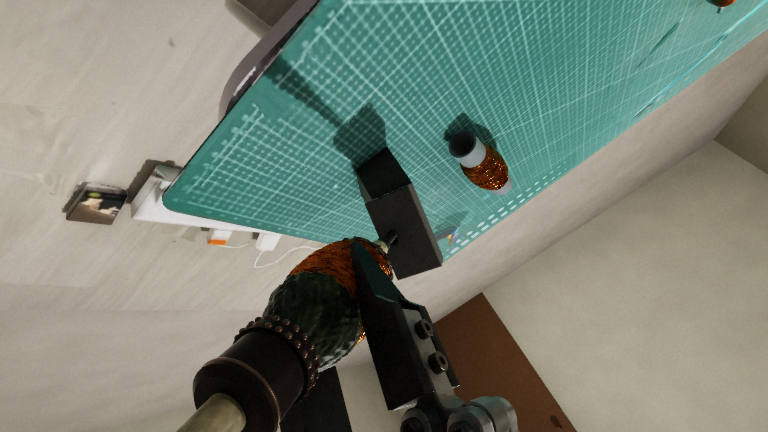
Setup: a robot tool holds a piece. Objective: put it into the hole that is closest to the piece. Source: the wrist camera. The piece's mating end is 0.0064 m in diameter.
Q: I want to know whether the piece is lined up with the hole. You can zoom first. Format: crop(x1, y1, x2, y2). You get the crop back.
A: crop(340, 180, 440, 280)
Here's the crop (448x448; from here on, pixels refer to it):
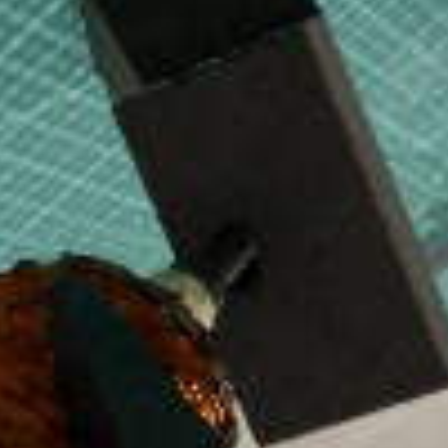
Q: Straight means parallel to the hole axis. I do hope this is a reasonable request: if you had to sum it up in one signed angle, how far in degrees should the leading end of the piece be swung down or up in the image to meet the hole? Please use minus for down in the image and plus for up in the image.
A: -2.6°
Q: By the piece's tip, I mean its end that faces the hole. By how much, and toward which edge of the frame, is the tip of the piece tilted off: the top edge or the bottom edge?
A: 2.6° toward the top edge
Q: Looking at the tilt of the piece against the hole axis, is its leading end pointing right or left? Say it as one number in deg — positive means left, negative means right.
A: -2.8
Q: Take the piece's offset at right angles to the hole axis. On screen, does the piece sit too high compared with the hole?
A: Yes
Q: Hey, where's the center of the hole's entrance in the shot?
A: (235, 268)
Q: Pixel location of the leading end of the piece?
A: (237, 239)
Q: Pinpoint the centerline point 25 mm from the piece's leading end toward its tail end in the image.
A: (188, 291)
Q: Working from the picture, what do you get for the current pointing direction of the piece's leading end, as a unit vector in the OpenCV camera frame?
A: [0.29, -0.23, 0.93]
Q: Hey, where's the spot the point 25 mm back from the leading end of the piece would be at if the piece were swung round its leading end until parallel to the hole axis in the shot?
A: (197, 284)
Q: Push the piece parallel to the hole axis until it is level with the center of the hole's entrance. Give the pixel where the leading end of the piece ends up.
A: (239, 237)
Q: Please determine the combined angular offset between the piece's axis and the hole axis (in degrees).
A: 3.8
